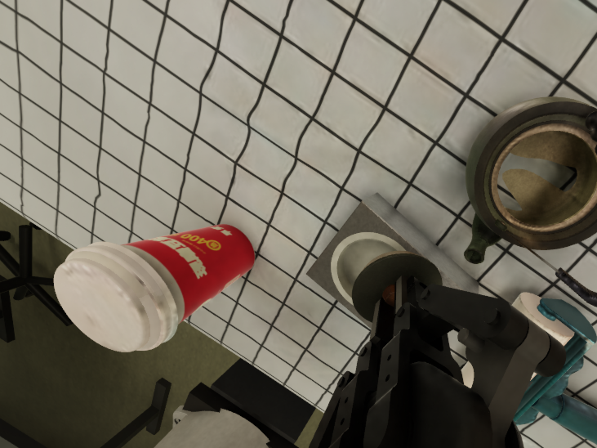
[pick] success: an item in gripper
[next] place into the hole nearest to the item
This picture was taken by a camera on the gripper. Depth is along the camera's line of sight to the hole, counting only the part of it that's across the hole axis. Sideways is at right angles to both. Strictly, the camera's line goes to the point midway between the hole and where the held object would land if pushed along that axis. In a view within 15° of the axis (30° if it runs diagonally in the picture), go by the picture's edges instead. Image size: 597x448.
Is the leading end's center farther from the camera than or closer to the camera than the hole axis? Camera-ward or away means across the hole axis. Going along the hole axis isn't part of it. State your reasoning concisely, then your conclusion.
Leading end at (395, 281), hole at (372, 275)
Gap along the axis ≈ 20.4 mm
Pushed straight in, it lands at (403, 268)
Its miss has a component of 22.3 px closer to the camera
Scale that way ≈ 1.1 px/mm
Offset = 22.3 / 1.1 = 20.3 mm
Final answer: Closer
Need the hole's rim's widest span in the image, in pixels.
78
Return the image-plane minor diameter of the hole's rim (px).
65
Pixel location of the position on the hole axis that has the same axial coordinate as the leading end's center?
(363, 288)
